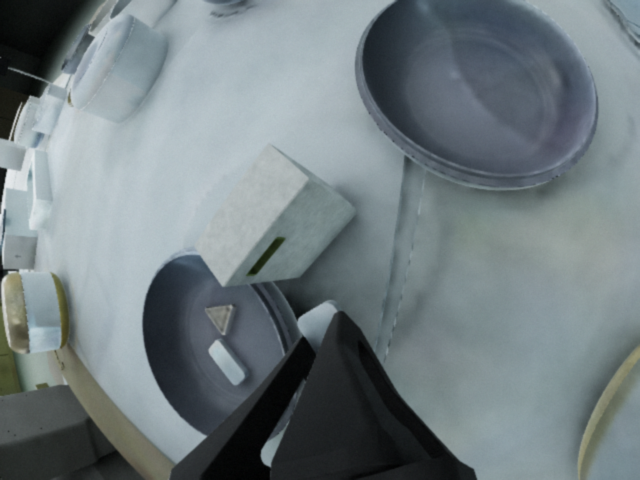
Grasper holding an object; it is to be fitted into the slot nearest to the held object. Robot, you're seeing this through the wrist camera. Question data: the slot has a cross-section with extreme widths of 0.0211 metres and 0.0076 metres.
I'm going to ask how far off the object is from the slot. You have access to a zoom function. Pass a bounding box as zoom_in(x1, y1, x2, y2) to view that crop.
zoom_in(240, 210, 400, 370)
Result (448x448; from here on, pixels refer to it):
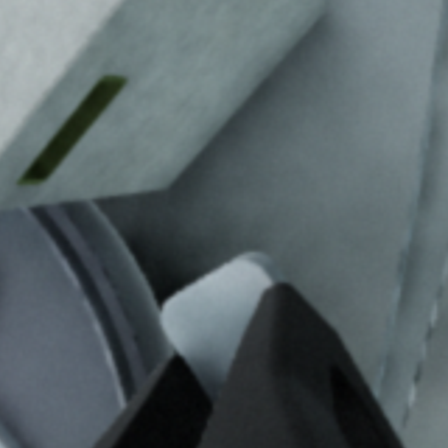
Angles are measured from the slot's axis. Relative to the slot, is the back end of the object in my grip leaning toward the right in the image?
No
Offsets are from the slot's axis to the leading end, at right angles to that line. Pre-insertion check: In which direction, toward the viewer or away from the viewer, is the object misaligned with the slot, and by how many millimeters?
Away from the viewer, 5 mm
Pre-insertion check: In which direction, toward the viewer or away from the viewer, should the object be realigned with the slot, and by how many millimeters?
Toward the viewer, 5 mm
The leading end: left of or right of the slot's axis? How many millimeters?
Right, 1 mm
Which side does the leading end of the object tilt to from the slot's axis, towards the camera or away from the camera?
Towards
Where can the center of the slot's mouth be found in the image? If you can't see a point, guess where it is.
(71, 132)
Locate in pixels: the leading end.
(206, 276)
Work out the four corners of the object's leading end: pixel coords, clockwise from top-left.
(153, 307), (169, 297), (258, 244), (247, 252)
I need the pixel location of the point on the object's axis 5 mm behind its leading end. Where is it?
(223, 304)
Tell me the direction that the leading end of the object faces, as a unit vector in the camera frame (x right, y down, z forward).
[-0.53, -0.83, 0.16]
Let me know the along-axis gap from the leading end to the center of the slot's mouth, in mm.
30 mm
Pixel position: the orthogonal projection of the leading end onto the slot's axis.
(199, 275)
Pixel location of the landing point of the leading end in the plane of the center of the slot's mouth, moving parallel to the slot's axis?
(82, 138)
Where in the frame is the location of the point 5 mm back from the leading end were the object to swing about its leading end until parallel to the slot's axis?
(228, 300)
